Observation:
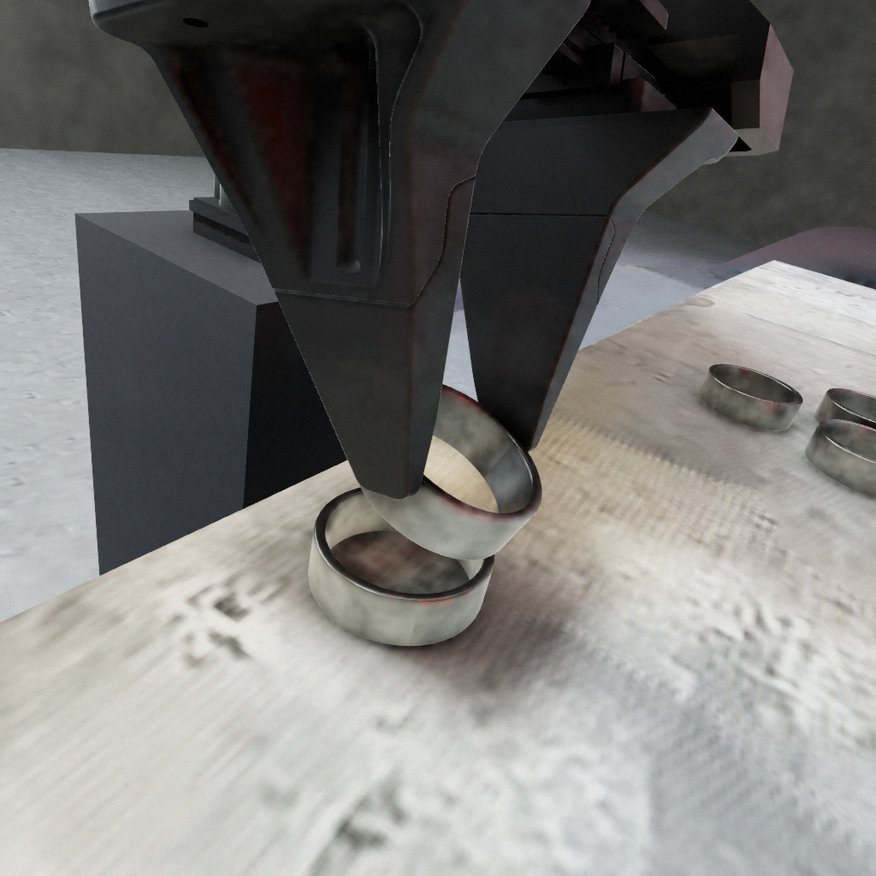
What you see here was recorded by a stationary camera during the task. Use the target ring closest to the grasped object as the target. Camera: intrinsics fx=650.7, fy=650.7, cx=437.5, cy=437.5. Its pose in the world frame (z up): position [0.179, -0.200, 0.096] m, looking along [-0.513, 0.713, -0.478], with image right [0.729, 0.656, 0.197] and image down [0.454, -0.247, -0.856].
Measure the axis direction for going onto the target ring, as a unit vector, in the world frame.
[0.00, 0.00, -1.00]
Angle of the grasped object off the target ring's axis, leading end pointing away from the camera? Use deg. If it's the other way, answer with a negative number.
+5
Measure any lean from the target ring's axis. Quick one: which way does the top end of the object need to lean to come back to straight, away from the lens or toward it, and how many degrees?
Away from the lens, 5°
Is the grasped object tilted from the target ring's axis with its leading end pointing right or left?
Left
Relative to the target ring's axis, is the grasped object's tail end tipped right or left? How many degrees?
Right, 21 deg
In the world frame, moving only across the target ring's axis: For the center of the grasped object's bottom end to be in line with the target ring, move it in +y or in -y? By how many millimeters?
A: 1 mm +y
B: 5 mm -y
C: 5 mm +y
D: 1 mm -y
B
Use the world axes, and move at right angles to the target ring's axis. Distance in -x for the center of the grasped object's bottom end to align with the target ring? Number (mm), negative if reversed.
0
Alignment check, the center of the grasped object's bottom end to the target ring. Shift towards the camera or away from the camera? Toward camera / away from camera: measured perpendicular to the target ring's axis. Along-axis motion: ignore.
Towards
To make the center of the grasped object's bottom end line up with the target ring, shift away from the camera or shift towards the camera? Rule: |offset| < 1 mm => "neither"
Towards
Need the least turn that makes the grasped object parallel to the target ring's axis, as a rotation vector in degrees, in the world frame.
[9, -20, 0]
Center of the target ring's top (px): (406, 535)
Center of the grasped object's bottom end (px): (432, 483)
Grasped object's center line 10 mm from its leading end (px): (458, 451)
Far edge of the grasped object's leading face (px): (445, 435)
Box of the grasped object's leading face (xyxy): [349, 417, 508, 561]
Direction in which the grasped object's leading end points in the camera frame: [-0.52, 0.68, 0.51]
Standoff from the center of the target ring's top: 11 mm
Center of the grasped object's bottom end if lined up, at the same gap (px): (416, 490)
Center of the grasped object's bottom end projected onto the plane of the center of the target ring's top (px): (422, 528)
